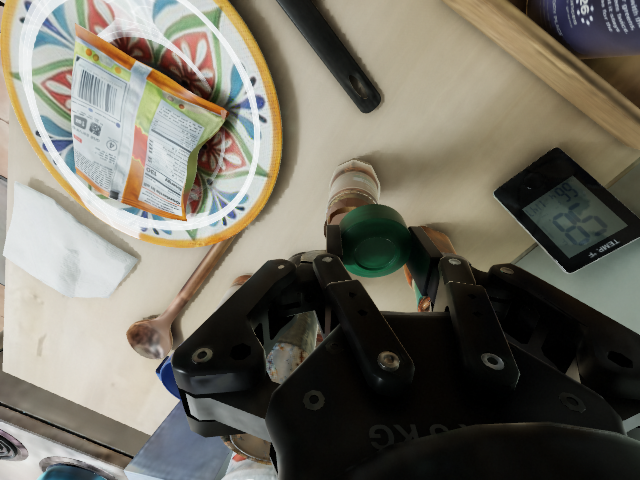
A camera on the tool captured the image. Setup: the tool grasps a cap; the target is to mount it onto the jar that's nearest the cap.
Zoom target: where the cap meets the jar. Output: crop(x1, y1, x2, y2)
crop(270, 150, 440, 320)
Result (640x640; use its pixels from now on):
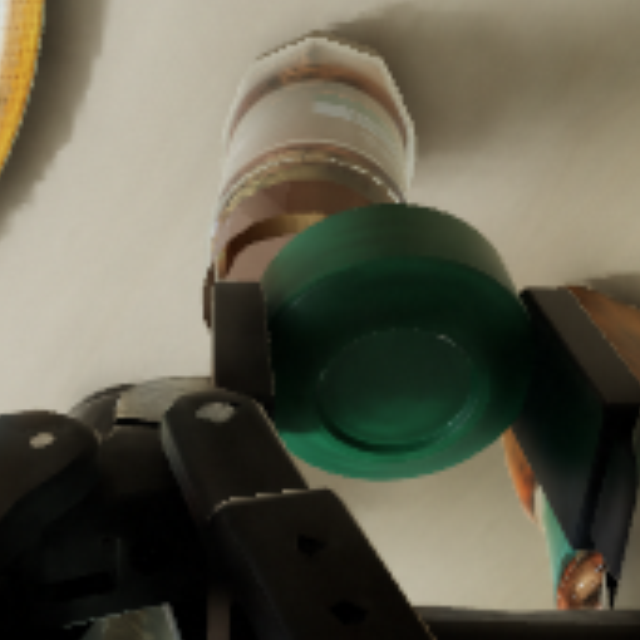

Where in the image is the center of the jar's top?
[300, 308]

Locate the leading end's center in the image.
[380, 314]

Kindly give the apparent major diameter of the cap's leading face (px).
263

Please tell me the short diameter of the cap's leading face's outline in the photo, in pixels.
208

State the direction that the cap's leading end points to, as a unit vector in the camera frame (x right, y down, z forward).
[0.02, -0.60, 0.80]

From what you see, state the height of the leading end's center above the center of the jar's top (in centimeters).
1.79

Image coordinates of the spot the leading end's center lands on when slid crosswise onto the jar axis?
[296, 359]

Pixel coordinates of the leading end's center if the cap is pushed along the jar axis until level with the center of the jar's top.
[378, 266]

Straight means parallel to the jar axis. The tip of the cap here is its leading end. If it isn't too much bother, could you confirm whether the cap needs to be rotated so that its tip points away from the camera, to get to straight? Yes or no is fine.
Yes

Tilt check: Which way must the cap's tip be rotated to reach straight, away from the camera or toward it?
The tip must be rotated 8° away from the camera.

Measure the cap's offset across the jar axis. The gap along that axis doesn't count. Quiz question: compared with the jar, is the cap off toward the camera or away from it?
Toward it

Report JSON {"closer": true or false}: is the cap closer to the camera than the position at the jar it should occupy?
{"closer": true}

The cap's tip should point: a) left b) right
b

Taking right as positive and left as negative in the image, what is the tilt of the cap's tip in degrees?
-6°

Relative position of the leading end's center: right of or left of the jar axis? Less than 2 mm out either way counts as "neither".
Right

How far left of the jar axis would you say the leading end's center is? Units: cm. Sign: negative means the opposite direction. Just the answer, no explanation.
-1.30
